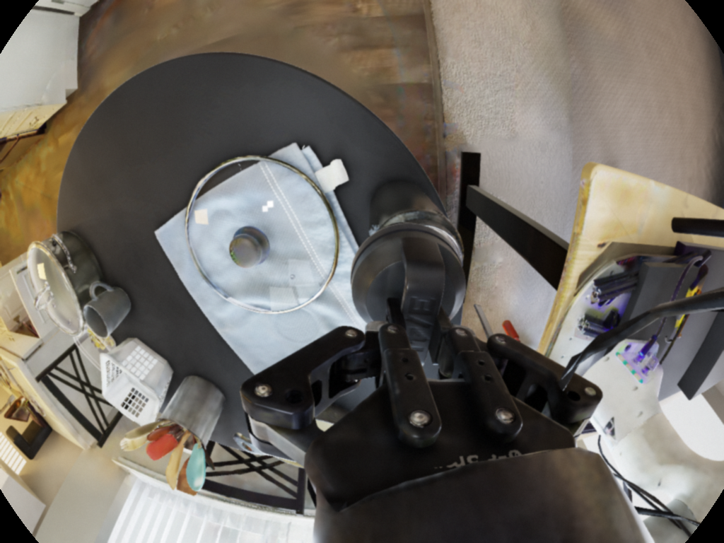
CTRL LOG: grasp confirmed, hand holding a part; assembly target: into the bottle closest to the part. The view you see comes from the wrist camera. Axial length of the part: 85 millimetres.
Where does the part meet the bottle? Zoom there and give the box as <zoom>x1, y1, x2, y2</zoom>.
<zoom>300, 150, 520, 370</zoom>
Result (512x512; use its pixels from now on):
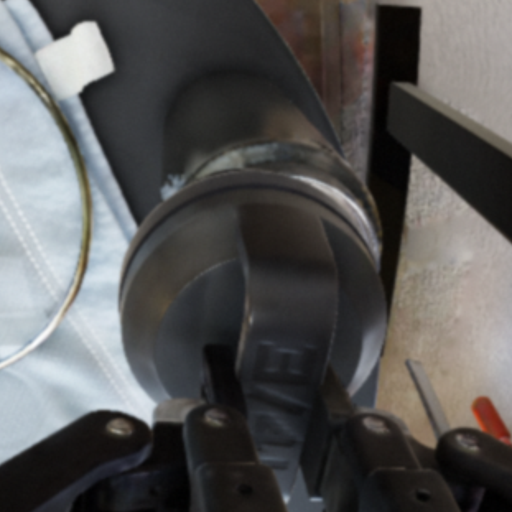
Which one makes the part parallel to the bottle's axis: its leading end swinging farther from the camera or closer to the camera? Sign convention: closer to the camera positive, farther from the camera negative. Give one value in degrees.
-1
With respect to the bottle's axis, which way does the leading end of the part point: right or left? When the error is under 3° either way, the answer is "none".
none
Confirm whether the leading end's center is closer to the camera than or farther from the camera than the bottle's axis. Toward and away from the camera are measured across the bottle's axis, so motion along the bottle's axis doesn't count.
closer
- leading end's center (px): (242, 263)
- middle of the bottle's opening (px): (279, 272)
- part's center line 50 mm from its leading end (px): (257, 342)
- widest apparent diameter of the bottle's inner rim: 197 px
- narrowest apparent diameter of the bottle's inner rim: 176 px
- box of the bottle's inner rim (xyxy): [180, 178, 375, 356]
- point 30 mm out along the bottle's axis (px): (292, 313)
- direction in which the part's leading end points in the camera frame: [0.05, -0.45, 0.89]
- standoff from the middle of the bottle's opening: 7.4 mm
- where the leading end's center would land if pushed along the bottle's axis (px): (240, 254)
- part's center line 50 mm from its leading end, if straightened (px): (258, 340)
